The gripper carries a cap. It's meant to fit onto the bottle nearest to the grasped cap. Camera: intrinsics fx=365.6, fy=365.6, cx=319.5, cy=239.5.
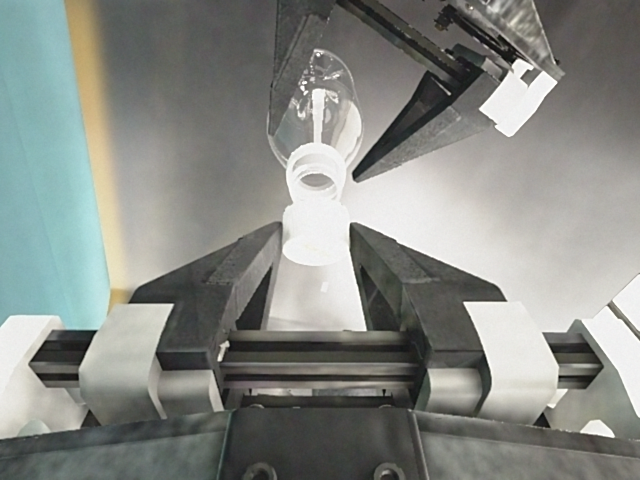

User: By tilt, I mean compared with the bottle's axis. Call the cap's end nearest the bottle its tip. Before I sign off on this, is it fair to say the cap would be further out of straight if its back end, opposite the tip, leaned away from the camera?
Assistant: Yes

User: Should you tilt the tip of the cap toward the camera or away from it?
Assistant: away

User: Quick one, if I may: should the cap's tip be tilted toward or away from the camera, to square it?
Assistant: Away

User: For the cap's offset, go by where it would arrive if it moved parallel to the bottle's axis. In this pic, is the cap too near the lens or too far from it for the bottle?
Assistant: Too far

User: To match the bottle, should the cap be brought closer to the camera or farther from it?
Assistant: Closer

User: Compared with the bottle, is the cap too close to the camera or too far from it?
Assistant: Too far
